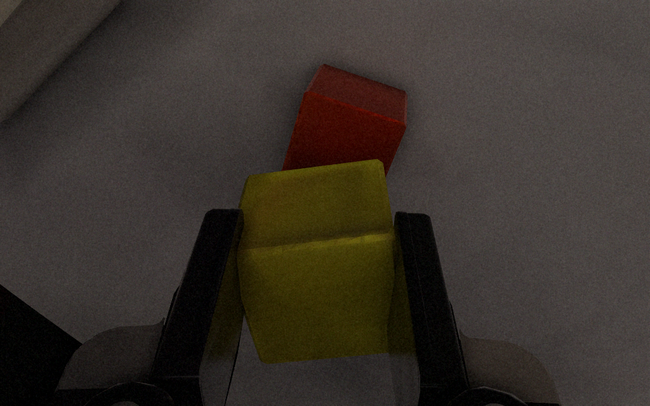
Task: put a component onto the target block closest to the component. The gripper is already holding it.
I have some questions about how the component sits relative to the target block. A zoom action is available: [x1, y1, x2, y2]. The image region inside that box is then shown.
[150, 10, 510, 370]
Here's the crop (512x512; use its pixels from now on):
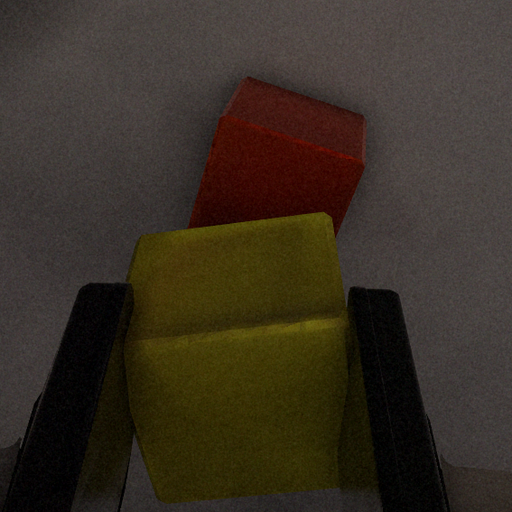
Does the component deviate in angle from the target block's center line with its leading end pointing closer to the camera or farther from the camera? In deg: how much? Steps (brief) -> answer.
Leading end at [247, 300]
20 mm back along its center line: [245, 383]
If it were straight, that would be at [226, 376]
The difference has a component of 2.3 px farther from the camera
At about 5.56 px/mm, that's 2.3 / 5.56 = 0.4 mm
Its back end leans asin(0.4 / 20) = 1° that way, so its leading end points closer to the camera
Final answer: 1 deg closer
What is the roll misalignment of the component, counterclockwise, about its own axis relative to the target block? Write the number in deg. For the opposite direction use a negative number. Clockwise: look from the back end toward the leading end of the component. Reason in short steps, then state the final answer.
Across its leading end, its midline runs from [156, 311] to [340, 289]
Matched to the target block, that would run from [156, 278] to [335, 321]
So it's rolled about 25° counterclockwise
Final answer: 25
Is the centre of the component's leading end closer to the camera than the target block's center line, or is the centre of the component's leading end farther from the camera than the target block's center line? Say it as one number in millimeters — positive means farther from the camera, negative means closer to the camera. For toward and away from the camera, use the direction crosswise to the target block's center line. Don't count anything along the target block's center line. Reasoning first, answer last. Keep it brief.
Leading end at [247, 300], target block at [270, 204]
Gap along the axis ≈ 32.1 mm
Pushed straight on, it lands at [271, 215]
Its miss has a component of 9.7 px farther from the camera
Scale that way ≈ 4.52 px/mm
Offset = 9.7 / 4.52 = 2.1 mm
Final answer: 2.1
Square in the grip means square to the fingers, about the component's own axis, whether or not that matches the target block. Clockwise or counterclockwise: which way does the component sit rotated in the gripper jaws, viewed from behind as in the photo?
Counterclockwise
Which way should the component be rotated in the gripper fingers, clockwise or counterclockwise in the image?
Clockwise
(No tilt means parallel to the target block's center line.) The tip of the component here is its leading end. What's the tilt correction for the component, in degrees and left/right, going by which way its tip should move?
8° right
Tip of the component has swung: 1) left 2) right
1
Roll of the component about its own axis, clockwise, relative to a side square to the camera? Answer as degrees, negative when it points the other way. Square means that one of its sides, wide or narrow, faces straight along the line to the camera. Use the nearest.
-10
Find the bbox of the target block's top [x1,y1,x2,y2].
[182, 112, 368, 287]
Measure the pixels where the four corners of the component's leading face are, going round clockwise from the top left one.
[135, 233], [331, 208], [347, 360], [175, 379]
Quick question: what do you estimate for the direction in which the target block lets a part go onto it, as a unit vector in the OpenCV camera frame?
[0.15, -0.50, 0.85]
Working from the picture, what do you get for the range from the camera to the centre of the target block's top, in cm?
14.8 cm
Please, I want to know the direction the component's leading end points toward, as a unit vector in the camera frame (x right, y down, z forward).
[0.01, -0.55, 0.83]
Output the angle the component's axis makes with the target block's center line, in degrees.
8
